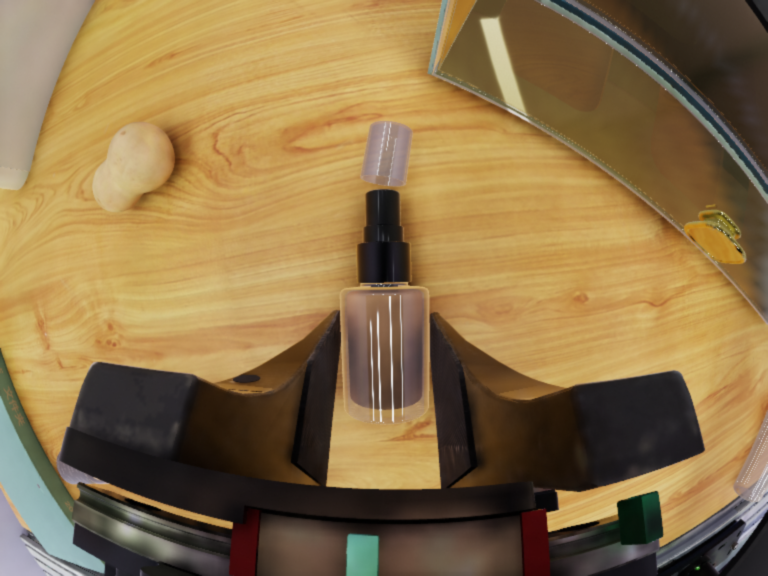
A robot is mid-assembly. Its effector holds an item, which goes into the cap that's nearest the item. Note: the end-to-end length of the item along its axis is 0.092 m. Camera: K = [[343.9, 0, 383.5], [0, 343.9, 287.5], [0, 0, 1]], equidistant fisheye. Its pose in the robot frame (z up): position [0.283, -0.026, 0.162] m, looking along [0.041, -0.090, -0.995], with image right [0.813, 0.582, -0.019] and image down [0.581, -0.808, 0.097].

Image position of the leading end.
(382, 192)

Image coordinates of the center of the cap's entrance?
(382, 180)

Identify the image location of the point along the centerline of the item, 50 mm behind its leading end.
(384, 312)

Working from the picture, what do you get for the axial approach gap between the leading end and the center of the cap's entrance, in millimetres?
5 mm

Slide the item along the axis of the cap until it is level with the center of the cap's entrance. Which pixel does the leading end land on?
(384, 181)

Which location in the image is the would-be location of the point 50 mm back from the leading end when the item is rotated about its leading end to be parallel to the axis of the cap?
(364, 310)

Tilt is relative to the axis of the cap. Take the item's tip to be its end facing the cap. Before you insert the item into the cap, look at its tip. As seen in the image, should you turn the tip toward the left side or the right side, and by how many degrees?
The right side, 10 degrees

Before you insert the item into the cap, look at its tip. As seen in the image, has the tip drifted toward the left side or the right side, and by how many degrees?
The left side, 10 degrees

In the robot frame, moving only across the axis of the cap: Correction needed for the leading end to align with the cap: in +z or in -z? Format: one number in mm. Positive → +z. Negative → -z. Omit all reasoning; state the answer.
1

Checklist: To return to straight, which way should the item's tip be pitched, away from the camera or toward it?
The tip should be pitched 4° toward the camera.

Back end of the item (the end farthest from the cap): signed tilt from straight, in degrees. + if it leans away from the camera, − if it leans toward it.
-4°

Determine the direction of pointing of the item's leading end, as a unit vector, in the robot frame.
[-0.60, 0.80, -0.06]

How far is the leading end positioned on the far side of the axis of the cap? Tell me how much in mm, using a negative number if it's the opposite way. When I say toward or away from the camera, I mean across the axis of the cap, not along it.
0

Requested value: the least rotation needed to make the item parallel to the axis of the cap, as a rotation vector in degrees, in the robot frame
[3, 2, -10]
